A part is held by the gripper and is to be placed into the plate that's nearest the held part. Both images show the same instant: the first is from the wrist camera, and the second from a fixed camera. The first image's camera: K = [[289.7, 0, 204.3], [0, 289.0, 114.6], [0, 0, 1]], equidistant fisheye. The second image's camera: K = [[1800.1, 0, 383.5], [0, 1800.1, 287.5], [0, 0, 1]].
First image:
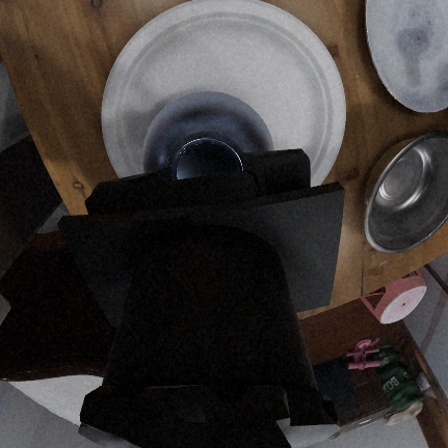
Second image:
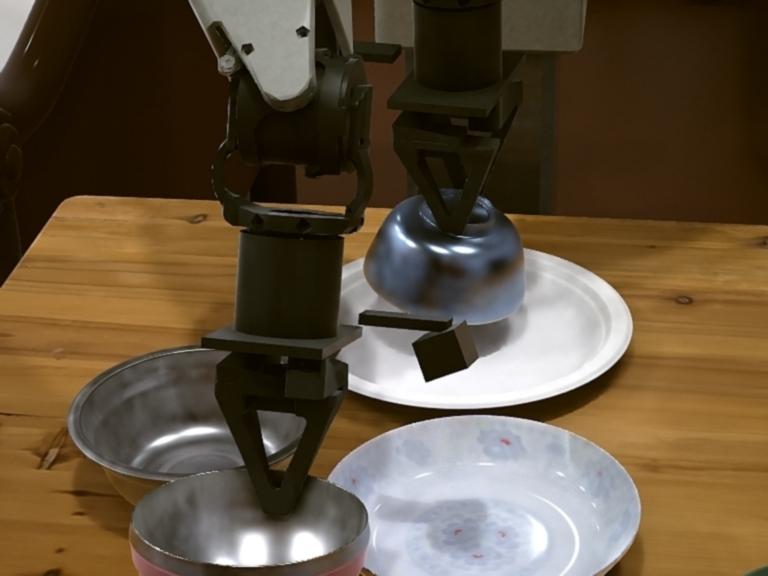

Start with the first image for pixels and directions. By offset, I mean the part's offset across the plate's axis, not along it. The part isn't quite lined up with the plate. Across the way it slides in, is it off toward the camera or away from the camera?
away
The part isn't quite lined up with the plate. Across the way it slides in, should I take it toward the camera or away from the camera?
toward
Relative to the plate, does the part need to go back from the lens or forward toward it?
Forward toward the lens, 18.7 mm.
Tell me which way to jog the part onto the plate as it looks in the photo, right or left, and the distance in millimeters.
Right, 19.8 millimeters
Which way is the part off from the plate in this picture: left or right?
left
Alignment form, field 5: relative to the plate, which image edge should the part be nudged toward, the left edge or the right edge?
Right edge
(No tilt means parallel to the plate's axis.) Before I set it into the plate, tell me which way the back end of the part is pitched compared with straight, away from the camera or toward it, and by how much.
Toward the camera by 12°
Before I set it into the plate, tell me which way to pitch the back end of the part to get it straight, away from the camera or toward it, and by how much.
Away from the camera by 12°
